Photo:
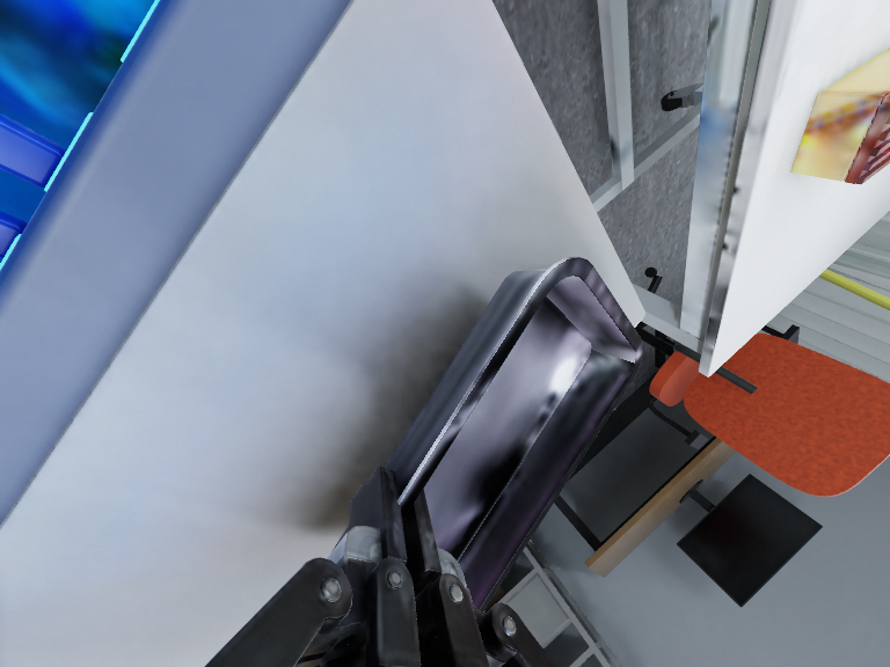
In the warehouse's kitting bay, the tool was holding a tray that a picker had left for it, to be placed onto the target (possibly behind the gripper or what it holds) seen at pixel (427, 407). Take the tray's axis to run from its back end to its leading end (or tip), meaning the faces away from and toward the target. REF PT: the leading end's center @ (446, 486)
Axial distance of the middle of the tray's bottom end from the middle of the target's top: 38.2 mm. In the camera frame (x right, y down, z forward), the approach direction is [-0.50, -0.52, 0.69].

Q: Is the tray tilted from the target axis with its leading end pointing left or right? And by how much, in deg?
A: left, 8°
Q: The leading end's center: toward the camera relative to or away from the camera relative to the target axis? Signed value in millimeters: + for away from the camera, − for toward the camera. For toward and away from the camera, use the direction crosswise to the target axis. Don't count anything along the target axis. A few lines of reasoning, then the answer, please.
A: Leading end at (446, 486), target at (427, 407)
Gap along the axis ≈ 38.2 mm
Pushed straight on, it lands at (413, 433)
Its miss has a component of 13.6 px away from the camera
Scale that way ≈ 1.03 px/mm
Offset = 13.6 / 1.03 = 13.2 mm
So: 13.2
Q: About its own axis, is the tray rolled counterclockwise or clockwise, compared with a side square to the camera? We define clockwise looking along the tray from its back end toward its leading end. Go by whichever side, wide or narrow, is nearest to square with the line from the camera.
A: counterclockwise
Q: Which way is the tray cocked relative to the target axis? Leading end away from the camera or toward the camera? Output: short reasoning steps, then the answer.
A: If it were straight, the tray would be seen about 64° from end-on
It's seen about 59° from end-on
Its back end leans 64 - 59 = 5° toward the camera, so its leading end points away from the camera
So: away
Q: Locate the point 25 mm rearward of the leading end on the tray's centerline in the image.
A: (478, 524)
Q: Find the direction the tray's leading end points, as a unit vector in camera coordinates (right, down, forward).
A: [-0.58, -0.38, 0.72]
